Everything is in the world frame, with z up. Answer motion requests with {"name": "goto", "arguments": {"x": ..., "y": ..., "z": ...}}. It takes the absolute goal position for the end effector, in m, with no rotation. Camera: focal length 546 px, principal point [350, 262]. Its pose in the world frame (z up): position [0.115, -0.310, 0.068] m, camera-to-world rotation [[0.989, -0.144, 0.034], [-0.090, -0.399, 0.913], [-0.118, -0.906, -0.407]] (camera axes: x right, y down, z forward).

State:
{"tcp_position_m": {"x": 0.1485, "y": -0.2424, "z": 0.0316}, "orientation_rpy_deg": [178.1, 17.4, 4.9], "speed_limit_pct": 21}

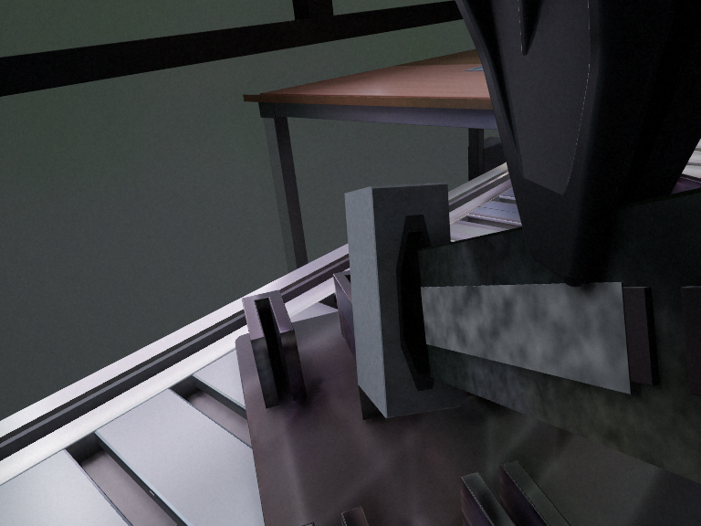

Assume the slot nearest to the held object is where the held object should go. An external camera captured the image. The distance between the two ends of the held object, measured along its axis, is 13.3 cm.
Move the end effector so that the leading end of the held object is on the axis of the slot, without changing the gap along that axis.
{"name": "goto", "arguments": {"x": 0.1484, "y": -0.2419, "z": 0.0331}}
